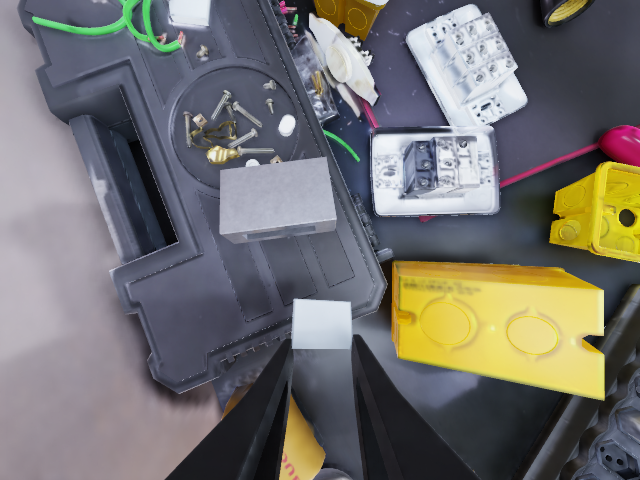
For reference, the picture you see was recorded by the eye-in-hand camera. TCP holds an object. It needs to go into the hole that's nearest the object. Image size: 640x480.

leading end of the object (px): (322, 300)
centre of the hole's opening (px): (280, 232)
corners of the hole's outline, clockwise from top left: (241, 235), (315, 225), (315, 230), (247, 239)
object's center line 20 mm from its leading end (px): (322, 347)
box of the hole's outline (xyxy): [241, 225, 315, 239]
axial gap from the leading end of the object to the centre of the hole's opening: 30.7 mm
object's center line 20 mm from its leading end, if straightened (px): (328, 346)
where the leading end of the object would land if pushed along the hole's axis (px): (314, 239)
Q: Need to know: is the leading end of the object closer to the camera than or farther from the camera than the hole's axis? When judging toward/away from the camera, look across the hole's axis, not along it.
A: farther
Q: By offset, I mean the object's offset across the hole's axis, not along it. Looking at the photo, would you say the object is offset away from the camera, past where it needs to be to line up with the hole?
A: Yes
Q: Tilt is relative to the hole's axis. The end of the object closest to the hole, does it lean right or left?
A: It leans right.
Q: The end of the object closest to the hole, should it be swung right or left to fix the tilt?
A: It should be swung left.
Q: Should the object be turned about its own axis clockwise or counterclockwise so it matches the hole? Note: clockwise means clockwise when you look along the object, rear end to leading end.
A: counterclockwise
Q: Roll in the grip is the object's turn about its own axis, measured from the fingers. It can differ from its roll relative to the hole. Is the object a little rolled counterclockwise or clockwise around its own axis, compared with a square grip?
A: clockwise
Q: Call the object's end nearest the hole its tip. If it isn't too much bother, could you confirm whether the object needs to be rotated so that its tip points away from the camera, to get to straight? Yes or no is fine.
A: No
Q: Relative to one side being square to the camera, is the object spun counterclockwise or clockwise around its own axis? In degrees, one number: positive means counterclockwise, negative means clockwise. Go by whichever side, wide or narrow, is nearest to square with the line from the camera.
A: -15
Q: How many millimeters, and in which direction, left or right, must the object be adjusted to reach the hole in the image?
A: 16.1 mm, left
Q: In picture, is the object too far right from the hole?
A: Yes
